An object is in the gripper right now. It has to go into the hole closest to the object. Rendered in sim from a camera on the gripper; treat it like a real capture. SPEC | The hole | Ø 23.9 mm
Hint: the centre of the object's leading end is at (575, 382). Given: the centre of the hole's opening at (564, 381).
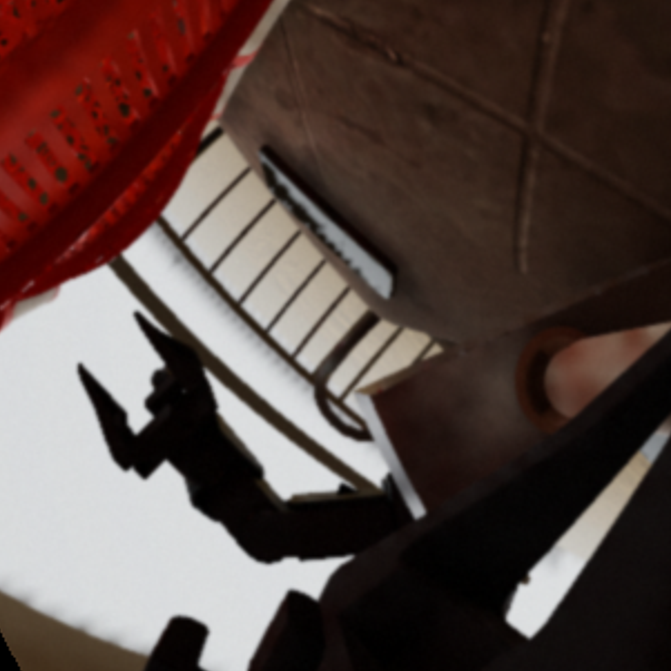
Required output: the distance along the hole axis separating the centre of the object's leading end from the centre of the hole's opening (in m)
0.003
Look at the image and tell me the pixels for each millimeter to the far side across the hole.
3.2
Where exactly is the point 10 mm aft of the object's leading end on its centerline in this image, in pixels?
(593, 381)
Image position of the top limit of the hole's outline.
(564, 337)
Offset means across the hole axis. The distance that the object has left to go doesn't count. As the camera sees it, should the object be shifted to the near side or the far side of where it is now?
the near side
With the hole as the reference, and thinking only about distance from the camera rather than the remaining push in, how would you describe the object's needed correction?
Closer to the camera
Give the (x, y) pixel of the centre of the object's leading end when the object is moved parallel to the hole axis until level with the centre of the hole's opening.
(570, 382)
